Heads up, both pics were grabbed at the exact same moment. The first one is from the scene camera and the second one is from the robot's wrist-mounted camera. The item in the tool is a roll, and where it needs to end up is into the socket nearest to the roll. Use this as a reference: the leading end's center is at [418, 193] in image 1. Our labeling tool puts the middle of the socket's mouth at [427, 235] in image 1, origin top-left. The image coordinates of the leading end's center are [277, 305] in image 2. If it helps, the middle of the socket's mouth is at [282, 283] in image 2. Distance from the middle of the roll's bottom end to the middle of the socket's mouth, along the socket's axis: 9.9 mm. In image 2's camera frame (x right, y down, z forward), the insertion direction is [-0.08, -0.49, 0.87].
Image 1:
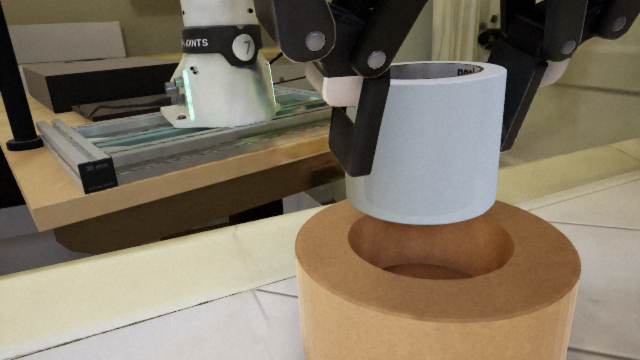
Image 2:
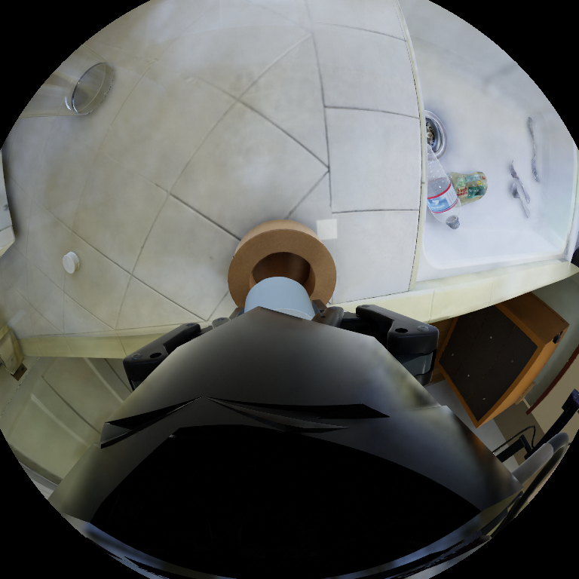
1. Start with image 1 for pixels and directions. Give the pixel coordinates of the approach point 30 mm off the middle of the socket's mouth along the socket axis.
[430, 157]
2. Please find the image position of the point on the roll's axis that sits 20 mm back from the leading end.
[419, 144]
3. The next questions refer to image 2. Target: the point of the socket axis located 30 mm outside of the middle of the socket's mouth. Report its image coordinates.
[285, 301]
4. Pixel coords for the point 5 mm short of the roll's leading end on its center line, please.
[277, 308]
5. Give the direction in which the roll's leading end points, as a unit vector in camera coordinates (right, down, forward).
[-0.11, -0.47, 0.87]
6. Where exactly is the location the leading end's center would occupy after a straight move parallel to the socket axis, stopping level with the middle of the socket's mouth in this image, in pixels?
[277, 299]
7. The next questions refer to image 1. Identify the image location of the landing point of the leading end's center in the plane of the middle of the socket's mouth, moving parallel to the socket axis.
[417, 215]
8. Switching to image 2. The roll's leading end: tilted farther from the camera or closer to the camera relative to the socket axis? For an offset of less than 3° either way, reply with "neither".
neither
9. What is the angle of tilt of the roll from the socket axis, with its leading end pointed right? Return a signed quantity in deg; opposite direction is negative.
-1
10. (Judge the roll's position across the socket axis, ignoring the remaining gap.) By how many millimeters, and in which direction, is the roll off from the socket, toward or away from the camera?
16.5 mm away from the camera
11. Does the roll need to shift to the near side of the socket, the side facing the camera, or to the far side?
near
